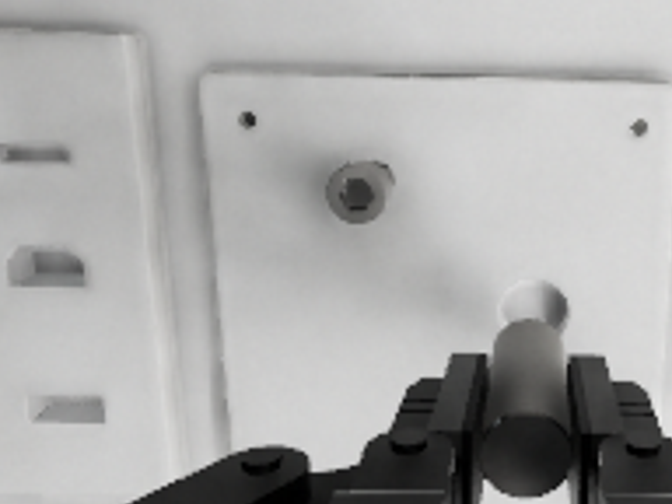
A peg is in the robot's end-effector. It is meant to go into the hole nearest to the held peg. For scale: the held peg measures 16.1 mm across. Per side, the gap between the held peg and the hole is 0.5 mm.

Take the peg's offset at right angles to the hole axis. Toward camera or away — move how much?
2.4 mm toward the camera.
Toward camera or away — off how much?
2.4 mm away from the camera.
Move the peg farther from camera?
No
